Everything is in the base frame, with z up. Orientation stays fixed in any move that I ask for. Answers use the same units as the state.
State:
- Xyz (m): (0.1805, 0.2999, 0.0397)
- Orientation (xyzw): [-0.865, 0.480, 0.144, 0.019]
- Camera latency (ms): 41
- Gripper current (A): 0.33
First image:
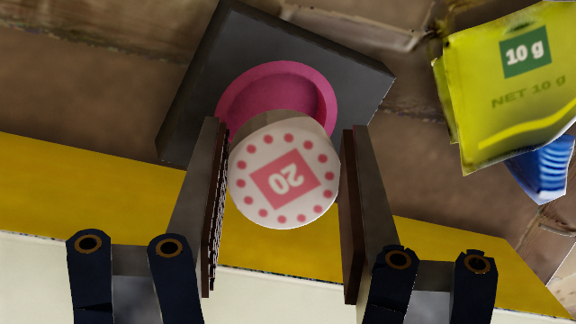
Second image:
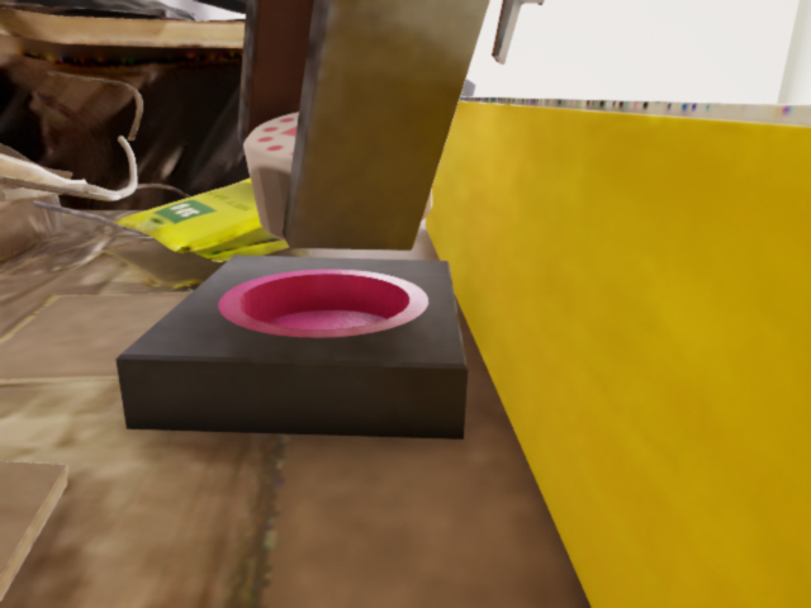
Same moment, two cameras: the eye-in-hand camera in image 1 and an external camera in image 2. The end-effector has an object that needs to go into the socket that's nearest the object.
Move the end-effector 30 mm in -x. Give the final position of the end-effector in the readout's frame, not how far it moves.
(0.1505, 0.2999, 0.0397)
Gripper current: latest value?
0.33 A
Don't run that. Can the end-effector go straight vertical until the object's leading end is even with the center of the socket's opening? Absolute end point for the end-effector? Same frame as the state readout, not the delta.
(0.1805, 0.2999, 0.0195)
